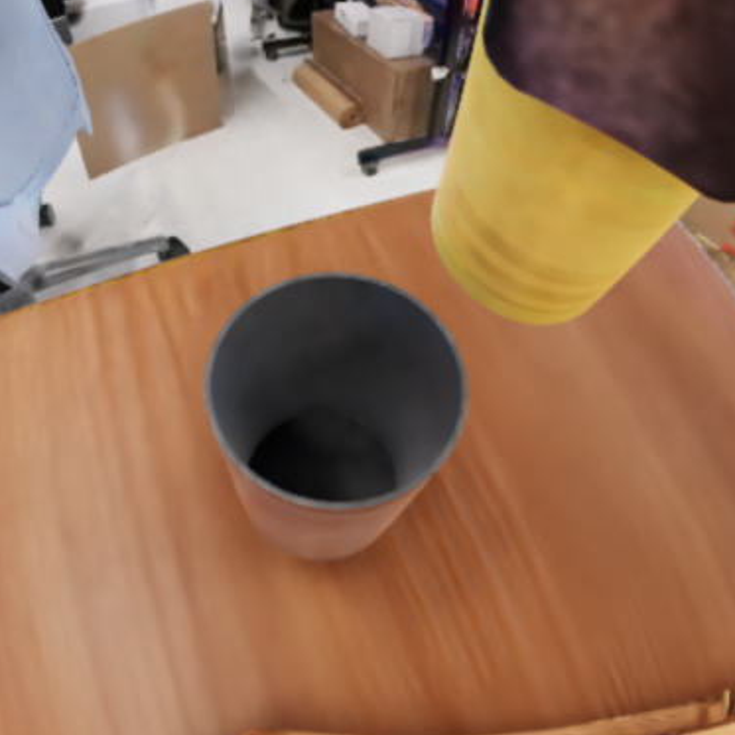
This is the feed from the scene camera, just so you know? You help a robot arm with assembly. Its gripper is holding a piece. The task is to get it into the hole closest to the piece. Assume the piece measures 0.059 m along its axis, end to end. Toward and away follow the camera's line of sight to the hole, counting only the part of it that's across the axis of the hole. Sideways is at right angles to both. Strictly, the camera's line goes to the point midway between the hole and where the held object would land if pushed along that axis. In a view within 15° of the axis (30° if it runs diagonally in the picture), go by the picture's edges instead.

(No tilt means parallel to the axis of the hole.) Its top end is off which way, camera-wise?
Toward the camera.
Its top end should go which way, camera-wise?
Away from the camera.
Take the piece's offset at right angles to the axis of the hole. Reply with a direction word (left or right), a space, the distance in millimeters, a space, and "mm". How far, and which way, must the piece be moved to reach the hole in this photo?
left 20 mm
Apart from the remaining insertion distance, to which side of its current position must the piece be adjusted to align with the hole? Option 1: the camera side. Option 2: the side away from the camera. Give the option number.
1
